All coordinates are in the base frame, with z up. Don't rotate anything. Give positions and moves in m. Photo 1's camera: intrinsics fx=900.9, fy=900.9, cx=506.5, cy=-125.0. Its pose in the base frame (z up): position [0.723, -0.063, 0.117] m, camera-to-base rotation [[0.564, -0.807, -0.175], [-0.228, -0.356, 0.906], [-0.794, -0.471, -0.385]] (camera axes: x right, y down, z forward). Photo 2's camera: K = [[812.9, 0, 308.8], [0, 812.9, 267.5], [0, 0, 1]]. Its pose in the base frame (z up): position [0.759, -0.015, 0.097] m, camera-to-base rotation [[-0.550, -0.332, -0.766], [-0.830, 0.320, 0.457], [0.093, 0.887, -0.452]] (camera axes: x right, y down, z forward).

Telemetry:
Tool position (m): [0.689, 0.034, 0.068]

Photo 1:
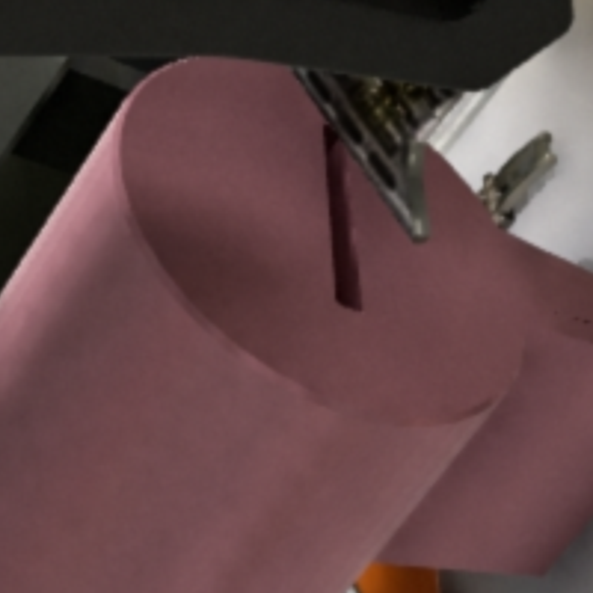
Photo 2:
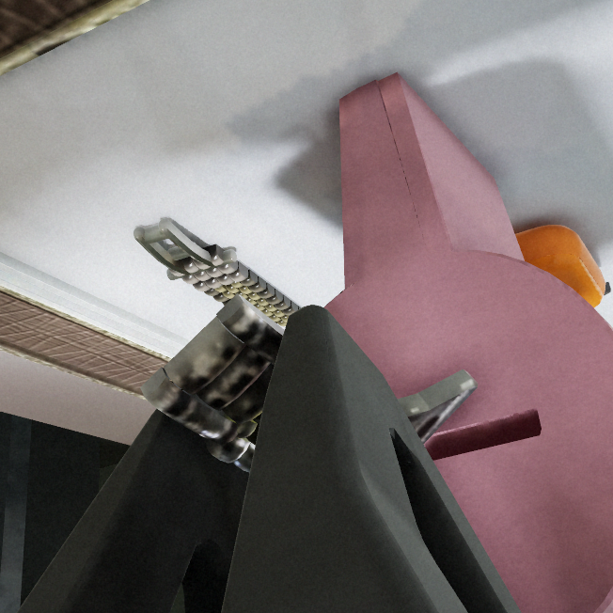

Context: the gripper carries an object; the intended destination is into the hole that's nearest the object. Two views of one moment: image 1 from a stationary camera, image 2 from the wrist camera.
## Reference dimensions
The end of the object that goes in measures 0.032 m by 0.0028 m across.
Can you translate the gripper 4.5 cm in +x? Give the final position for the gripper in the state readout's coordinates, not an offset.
[0.734, 0.034, 0.068]
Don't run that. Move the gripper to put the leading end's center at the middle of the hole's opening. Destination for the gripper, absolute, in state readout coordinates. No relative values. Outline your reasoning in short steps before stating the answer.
Now at [0.689, 0.034, 0.068]
Move by [-0.007, -0.002, -0.003]
x: 0.689 - 0.007 = 0.682
y: 0.034 - 0.002 = 0.032
z: 0.068 - 0.003 = 0.065
=> [0.682, 0.032, 0.065]
